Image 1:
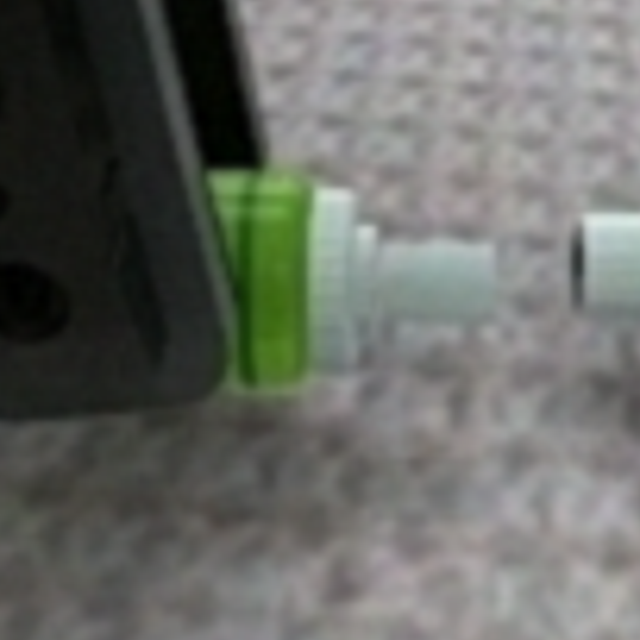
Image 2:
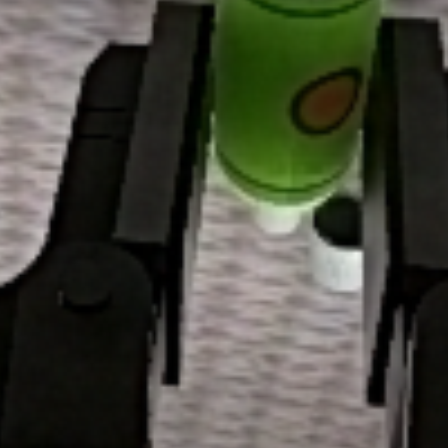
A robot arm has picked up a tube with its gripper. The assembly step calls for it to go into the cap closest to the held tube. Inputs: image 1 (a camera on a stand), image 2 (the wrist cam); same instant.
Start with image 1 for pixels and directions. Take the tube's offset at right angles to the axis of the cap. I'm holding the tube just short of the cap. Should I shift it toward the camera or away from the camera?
I should shift it away from the camera.
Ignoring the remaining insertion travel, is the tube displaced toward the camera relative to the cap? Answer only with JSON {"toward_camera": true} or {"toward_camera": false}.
{"toward_camera": true}
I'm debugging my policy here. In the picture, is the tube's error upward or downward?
Downward
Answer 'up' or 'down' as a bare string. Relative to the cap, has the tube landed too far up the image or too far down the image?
down
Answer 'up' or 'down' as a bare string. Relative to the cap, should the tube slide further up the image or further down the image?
up
